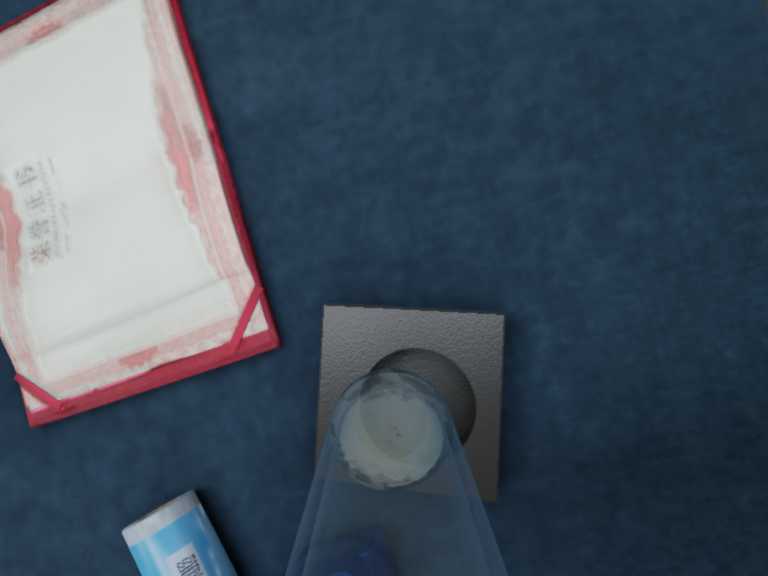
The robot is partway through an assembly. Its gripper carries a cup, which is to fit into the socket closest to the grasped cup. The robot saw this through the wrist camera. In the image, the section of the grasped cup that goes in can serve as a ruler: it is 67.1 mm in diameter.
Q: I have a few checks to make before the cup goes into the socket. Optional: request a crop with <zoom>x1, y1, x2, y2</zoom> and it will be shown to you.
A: <zoom>190, 186, 580, 576</zoom>
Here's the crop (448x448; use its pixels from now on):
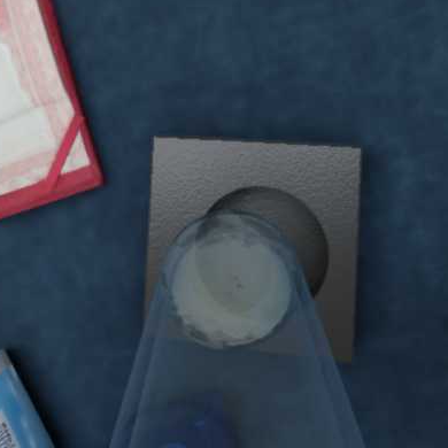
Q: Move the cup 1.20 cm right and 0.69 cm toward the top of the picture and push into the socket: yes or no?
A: No. Swing the cup's rear end 11.6° left and 7.8° toward the top of the picture, pivoting on its leading end. Then make that move, and slide it straight in.
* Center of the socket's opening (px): (260, 253)
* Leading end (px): (230, 274)
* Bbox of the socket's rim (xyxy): [194, 186, 328, 321]
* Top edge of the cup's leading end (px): (231, 208)
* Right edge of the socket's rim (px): (328, 256)
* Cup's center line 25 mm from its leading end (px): (231, 297)
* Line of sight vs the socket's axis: 15.0°
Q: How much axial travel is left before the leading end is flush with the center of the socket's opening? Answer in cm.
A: Can't tell exactly from nearly end-on: probably 0.80 to 3.80 cm. A look from the side would help.
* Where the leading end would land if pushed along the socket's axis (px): (237, 265)
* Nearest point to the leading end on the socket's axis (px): (255, 261)
